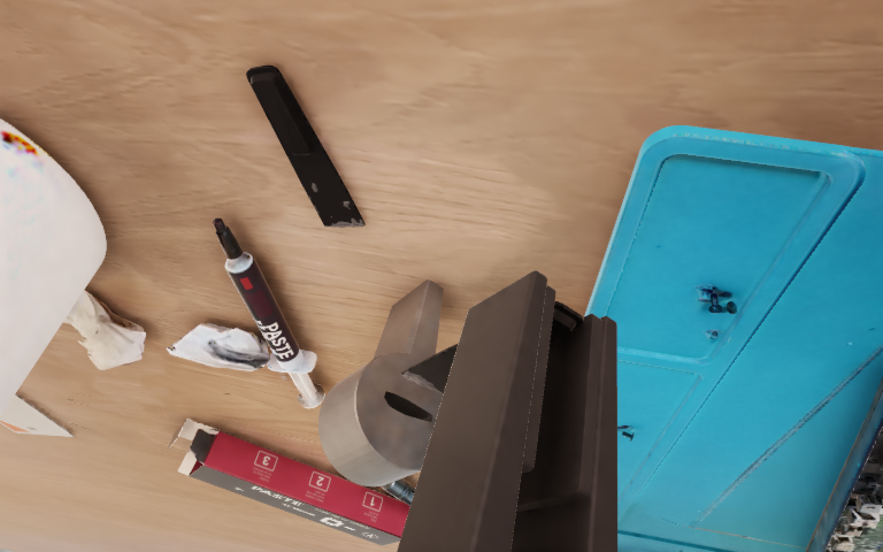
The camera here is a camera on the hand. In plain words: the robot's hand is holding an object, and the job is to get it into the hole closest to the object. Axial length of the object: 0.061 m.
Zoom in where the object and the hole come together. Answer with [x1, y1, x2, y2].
[320, 310, 470, 460]
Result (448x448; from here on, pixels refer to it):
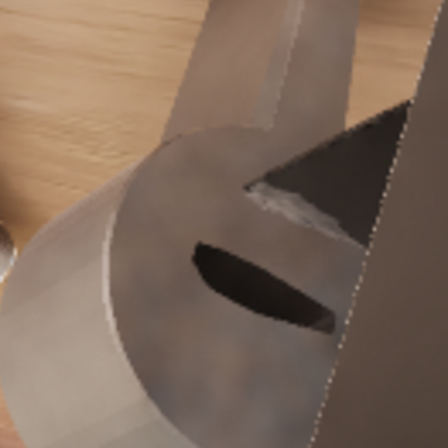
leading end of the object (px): (301, 222)
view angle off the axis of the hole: 37°
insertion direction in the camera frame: [-0.57, 0.43, 0.70]
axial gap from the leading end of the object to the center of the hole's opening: 17.2 mm
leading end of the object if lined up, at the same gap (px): (359, 243)
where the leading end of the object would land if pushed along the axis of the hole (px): (208, 274)

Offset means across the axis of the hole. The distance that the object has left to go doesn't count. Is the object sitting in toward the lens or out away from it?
in

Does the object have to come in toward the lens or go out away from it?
out

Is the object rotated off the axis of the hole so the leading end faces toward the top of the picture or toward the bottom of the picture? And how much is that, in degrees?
up, 3°

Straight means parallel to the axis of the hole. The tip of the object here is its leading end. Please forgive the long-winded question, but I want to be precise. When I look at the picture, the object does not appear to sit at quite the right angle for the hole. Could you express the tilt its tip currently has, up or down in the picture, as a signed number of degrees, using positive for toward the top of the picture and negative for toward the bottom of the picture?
+3°
